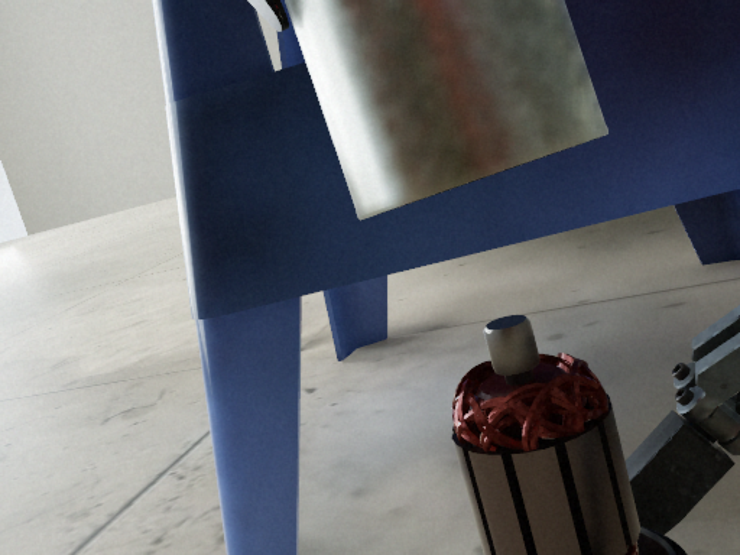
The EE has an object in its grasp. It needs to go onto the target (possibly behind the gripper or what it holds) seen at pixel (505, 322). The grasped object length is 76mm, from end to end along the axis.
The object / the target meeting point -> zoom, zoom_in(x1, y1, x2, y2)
zoom_in(320, 0, 740, 420)
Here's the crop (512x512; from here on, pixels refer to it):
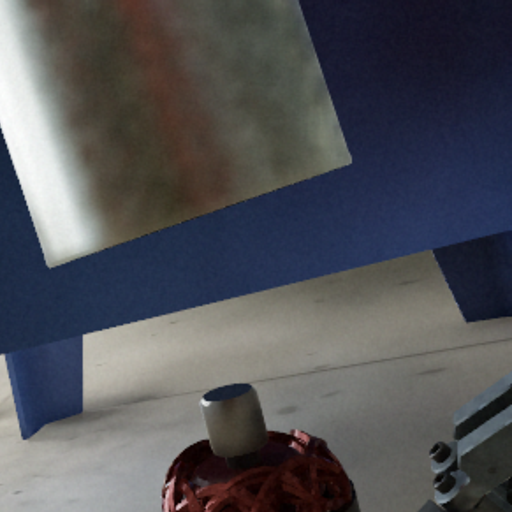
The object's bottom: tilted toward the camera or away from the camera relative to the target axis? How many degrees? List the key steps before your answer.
If it were straight, the object would be seen about 83° from end-on
It's seen about 90° from end-on
Its top leans 90 - 83 = 7° away from the camera, so its bottom points toward the camera
So: Toward, 7 deg
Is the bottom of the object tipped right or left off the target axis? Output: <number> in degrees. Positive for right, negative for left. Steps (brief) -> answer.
Bottom at x=197, y=217
30 mm back along its center line: x=145, y=63
If it were straight, that would be at x=156, y=58
The difference has a component of 12.3 px left
At about 5.5 px/mm, that's 12.3 / 5.5 = 2.2 mm
Its top leans asin(2.2 / 30) = 4° that way, so its bottom points right
So: 4
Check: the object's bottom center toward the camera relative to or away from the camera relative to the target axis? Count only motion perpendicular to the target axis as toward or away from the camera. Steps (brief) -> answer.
Bottom at x=197, y=217, target at x=226, y=392
Gap along the axis ≈ 35.7 mm
Pushed straight on, it lands at x=242, y=394
Its miss has a component of 6.3 px toward the camera
Scale that way ≈ 1.46 px/mm
Offset = 6.3 / 1.46 = 4.3 mm
So: Toward
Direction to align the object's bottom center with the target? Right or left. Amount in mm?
Left, 2.7 mm
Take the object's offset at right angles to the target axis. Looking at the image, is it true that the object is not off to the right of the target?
No
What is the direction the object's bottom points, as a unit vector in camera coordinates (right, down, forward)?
[0.33, 0.94, 0.06]
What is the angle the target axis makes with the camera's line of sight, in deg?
74 deg
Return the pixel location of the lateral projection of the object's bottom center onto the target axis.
x=182, y=218
